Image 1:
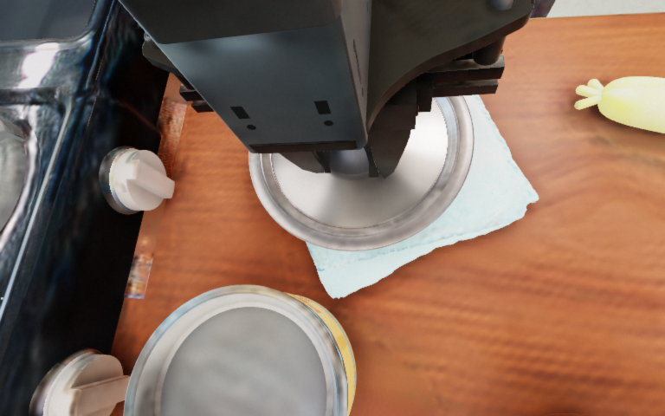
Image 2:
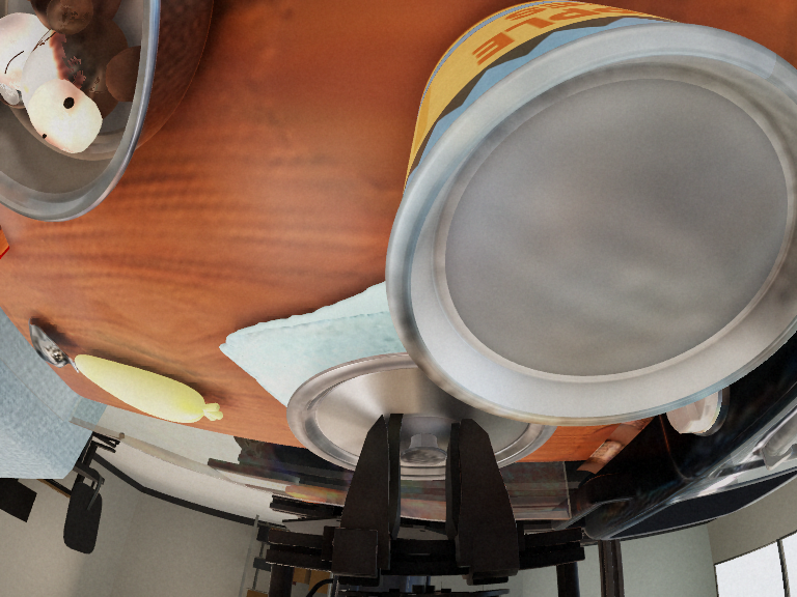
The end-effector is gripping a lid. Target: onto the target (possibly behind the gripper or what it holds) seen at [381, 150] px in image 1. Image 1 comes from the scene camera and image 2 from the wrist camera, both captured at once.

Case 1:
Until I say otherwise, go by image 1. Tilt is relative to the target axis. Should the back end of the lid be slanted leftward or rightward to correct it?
It should be slanted rightward.

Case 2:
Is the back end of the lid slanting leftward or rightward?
It slants leftward.

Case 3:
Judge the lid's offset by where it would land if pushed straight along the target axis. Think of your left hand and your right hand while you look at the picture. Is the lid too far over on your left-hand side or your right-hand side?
It's too far over on the left-hand side.

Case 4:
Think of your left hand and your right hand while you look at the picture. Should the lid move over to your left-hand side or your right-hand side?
It should move over to the right-hand side.
